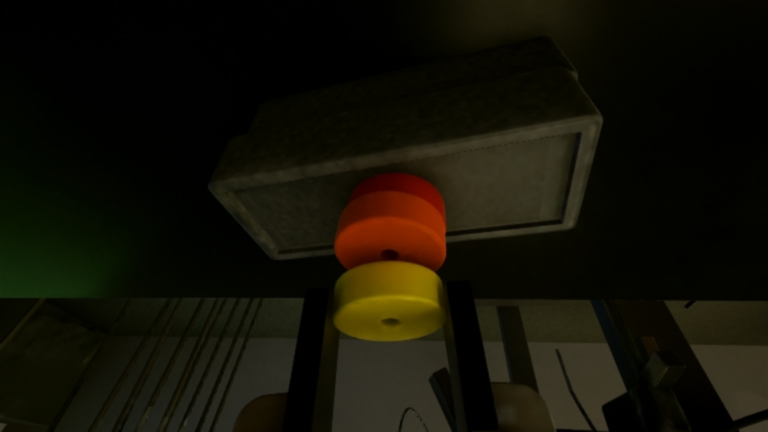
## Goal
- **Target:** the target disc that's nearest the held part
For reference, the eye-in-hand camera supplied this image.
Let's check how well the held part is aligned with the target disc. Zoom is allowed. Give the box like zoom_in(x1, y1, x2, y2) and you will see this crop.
zoom_in(310, 170, 540, 400)
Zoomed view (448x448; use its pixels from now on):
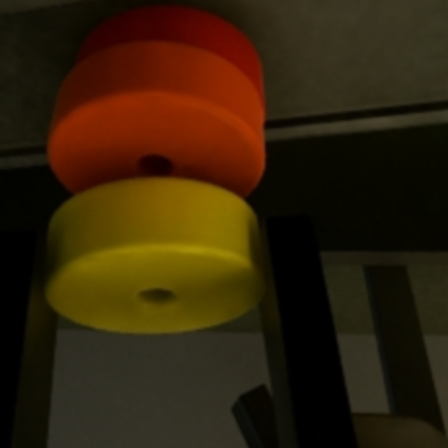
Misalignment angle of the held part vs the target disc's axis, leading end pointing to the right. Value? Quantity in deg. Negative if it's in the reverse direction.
-5
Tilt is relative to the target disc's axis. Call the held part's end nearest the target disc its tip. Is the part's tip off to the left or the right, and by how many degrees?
The left, 5°
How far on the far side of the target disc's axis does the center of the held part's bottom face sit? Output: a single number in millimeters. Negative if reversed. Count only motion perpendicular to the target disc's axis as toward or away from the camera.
11
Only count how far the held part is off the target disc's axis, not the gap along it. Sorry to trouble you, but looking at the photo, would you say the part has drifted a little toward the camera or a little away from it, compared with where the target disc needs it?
away
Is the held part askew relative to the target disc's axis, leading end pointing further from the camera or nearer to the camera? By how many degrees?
Nearer, 2°
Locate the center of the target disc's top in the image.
(154, 168)
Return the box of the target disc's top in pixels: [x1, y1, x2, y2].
[46, 96, 265, 224]
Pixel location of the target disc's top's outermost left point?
(45, 161)
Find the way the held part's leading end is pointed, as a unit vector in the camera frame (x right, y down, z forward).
[-0.02, -0.77, 0.64]
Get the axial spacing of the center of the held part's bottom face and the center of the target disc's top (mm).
4 mm
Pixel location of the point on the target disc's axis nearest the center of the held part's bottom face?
(153, 191)
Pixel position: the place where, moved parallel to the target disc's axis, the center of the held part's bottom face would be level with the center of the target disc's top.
(154, 206)
